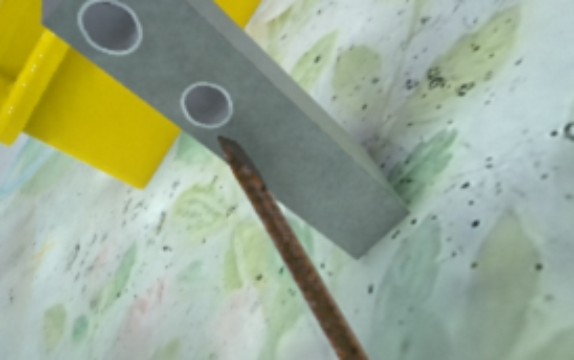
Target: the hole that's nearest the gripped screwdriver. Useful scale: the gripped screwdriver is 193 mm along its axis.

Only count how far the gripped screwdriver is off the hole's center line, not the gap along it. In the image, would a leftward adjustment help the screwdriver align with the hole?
Yes

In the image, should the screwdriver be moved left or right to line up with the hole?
Left

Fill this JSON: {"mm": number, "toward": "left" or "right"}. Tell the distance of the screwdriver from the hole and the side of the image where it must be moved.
{"mm": 1.3, "toward": "left"}

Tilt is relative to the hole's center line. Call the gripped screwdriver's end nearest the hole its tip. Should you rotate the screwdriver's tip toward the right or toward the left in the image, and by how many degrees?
Toward the right, 5°

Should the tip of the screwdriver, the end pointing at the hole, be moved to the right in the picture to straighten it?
Yes

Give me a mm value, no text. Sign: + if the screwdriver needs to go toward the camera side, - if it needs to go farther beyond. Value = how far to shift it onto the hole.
8.2

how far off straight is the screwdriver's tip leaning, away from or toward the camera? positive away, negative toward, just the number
-11°
